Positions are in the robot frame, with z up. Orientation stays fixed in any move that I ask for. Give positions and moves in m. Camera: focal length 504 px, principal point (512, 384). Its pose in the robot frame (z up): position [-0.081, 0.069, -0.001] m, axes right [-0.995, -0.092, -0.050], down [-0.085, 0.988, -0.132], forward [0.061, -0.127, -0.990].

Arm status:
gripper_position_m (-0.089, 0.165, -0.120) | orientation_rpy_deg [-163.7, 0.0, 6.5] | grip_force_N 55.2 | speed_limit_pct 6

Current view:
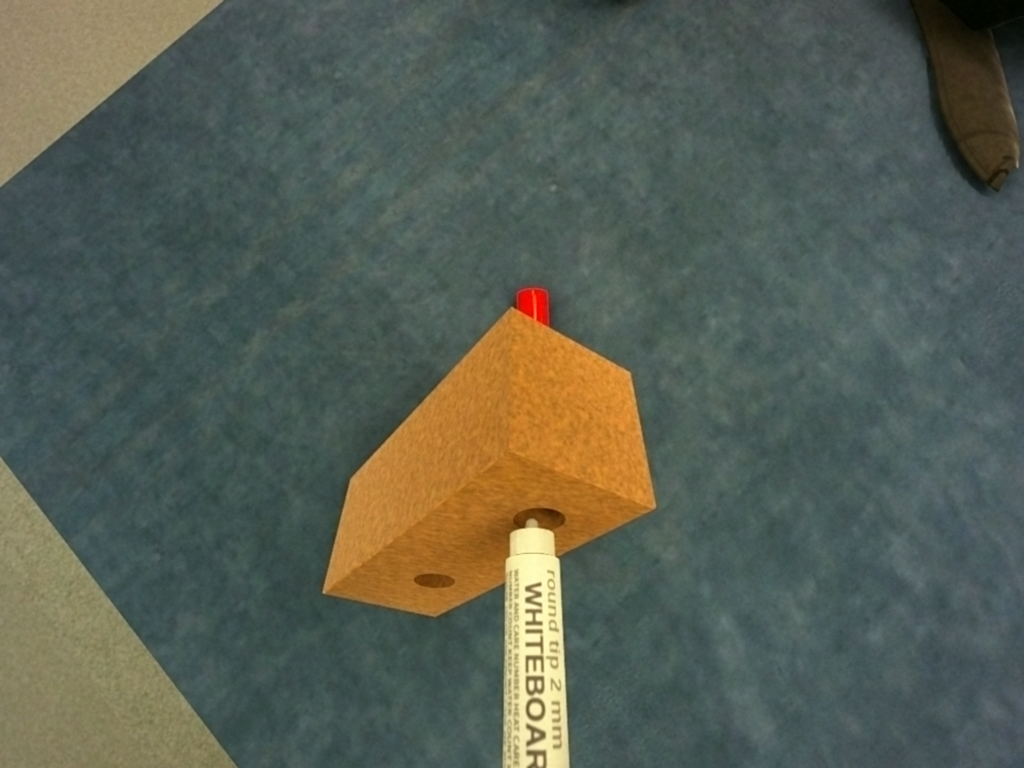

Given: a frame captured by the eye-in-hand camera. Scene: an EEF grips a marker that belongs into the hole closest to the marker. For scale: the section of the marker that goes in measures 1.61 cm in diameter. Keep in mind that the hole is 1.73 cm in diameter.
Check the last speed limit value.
6%

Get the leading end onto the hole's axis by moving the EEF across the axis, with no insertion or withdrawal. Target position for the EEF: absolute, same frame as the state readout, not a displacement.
(-0.092, 0.168, -0.126)
